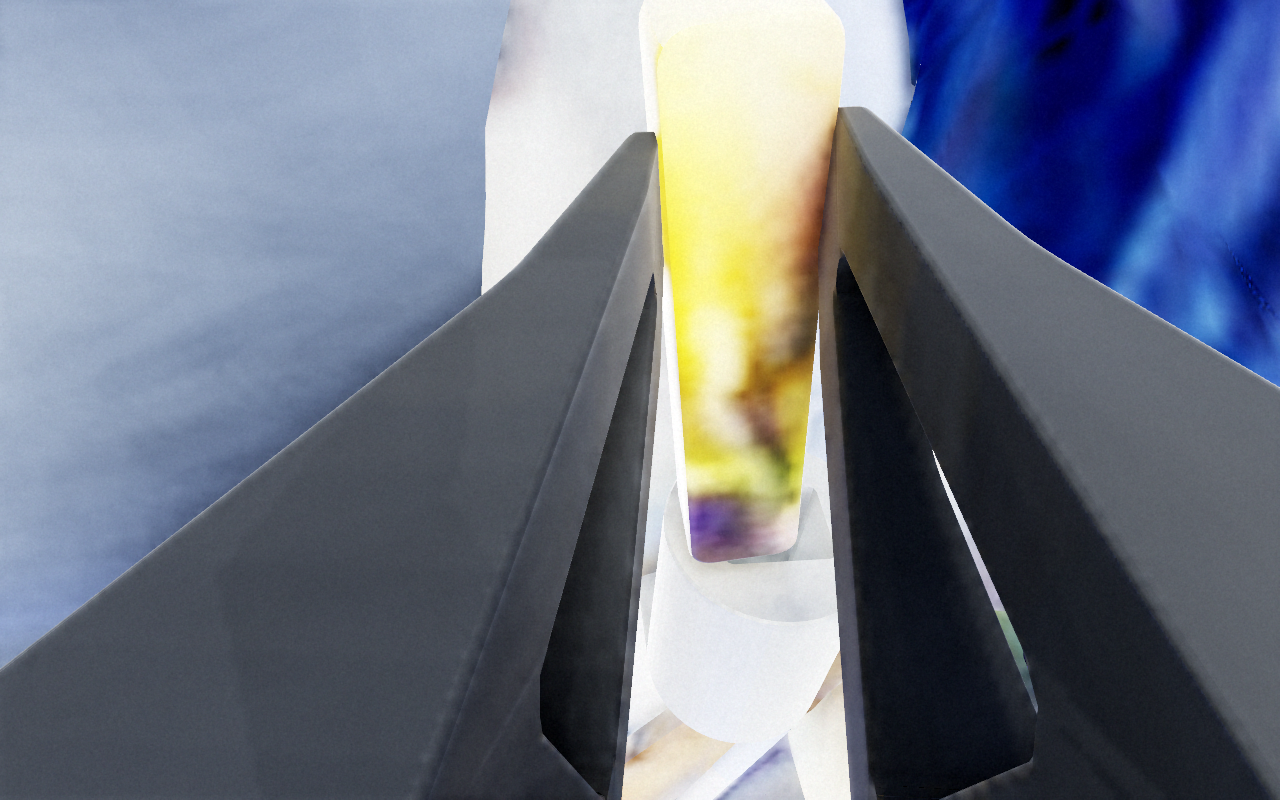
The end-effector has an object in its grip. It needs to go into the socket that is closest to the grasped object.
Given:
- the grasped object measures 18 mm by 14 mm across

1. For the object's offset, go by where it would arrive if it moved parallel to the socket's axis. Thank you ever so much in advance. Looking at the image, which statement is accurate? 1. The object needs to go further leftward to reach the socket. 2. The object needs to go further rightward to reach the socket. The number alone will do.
2

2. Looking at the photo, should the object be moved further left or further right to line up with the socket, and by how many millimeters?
Further right, 5.9 mm

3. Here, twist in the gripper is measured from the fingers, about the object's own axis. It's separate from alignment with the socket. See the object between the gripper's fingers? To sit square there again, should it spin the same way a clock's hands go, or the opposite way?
It should spin the same way as a clock's hands, by 10.5°.

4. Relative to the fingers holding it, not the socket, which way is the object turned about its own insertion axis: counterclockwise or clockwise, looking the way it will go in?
Counterclockwise

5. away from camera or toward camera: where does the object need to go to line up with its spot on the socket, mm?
away from camera, 6.1 mm

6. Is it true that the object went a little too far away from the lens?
No

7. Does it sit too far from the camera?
No.

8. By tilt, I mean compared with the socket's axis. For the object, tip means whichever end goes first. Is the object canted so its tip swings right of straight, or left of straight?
Right

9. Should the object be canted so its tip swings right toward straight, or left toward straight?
Left
